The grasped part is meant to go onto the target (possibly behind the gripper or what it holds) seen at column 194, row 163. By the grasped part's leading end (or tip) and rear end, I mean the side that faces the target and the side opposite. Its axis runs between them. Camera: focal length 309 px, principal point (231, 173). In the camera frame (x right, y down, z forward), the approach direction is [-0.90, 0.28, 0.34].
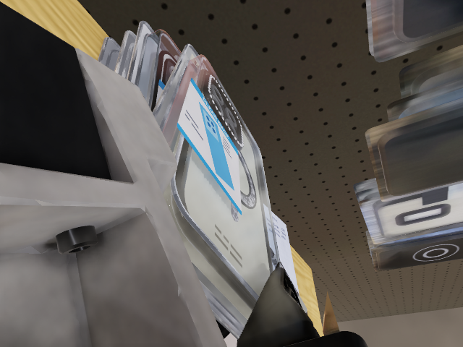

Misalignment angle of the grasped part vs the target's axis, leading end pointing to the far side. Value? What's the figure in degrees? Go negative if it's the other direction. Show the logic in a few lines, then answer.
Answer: Leading end at (217, 157)
10 mm back along its center line: (232, 150)
If it were straight, that would be at (232, 152)
The difference has a component of 0.4 px to the far side
At about 0.52 px/mm, that's 0.4 / 0.52 = 0.8 mm
Its rear end leans asin(0.8 / 10) = 5° that way, so its leading end points to the near side
=> -5
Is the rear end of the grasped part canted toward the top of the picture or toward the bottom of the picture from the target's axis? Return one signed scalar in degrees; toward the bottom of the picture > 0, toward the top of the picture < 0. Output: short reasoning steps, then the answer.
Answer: Leading end at (217, 157)
10 mm back along its center line: (232, 150)
If it were straight, that would be at (232, 152)
The difference has a component of 2.0 px toward the top of the picture
At about 1.67 px/mm, that's 2.0 / 1.67 = 1.2 mm
Its rear end leans asin(1.2 / 10) = 7° that way, so its leading end points toward the bottom of the picture
=> -7
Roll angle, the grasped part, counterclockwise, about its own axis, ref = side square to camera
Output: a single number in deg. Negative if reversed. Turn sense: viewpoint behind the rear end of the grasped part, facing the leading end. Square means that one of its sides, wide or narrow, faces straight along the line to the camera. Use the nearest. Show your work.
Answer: Across its leading end, its midline runs from (166, 82) to (256, 214)
Square to the camera, that would run from (178, 77) to (255, 234)
So it's rolled about 27° counterclockwise
=> +27
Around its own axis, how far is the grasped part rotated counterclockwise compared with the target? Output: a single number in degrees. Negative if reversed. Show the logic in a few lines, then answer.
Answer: Across its leading end, its midline runs from (166, 82) to (256, 214)
Matched to the target, that would run from (164, 99) to (253, 195)
So it's rolled about 19° clockwise
=> -19
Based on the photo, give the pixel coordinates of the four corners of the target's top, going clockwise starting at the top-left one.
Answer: (161, 22), (223, 110), (233, 330), (119, 299)
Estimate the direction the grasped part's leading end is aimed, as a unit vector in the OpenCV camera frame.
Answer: [-0.87, 0.41, 0.27]
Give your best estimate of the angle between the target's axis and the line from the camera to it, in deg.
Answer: 64
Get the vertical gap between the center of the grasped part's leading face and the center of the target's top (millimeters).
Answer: 16.0
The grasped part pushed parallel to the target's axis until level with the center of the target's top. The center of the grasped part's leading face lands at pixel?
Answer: (195, 165)
